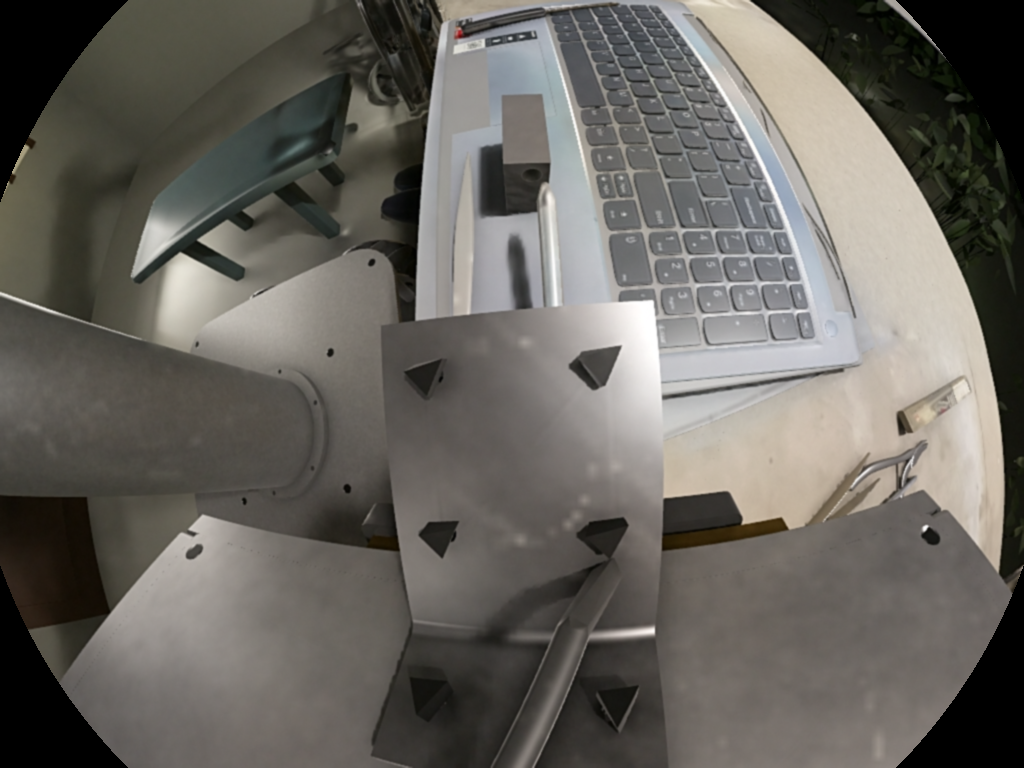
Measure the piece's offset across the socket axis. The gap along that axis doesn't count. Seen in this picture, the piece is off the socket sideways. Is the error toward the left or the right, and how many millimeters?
Toward the right, 5 mm

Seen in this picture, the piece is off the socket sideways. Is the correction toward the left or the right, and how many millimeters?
Toward the left, 5 mm

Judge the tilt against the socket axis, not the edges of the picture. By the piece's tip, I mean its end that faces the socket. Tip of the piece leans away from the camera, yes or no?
No

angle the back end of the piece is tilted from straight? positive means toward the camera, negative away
-11°

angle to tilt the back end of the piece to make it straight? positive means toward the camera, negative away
+11°

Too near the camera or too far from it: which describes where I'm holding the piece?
Too near the camera.
